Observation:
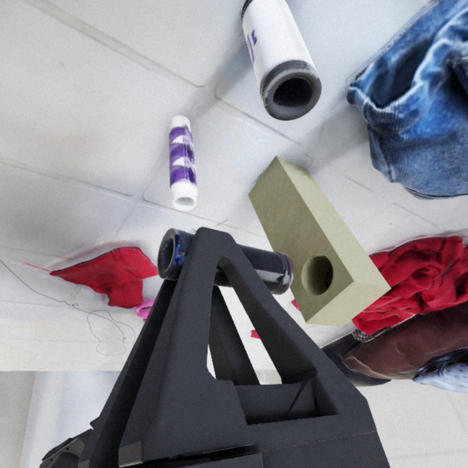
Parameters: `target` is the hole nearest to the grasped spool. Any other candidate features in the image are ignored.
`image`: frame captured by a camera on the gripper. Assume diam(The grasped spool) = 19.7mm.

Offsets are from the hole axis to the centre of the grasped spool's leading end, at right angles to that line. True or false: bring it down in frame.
False

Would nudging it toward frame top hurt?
No

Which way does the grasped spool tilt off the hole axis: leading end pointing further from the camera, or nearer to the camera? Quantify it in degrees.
Nearer, 1°

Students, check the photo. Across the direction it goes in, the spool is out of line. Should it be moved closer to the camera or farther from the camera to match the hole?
Closer

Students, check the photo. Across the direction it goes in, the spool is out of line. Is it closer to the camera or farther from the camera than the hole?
Farther

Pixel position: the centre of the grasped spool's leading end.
(279, 274)

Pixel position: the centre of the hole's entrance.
(316, 274)

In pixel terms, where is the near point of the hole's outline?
(332, 277)

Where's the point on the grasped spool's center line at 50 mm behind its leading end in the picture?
(183, 256)

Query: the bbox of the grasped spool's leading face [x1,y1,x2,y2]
[266, 253, 294, 295]

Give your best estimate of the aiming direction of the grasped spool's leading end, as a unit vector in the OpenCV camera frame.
[0.83, 0.20, 0.51]

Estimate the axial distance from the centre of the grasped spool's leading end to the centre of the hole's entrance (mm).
20.6 mm

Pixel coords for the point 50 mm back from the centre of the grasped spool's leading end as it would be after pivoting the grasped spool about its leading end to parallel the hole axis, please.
(184, 256)

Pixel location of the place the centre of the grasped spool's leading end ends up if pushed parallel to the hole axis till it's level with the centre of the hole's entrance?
(310, 279)
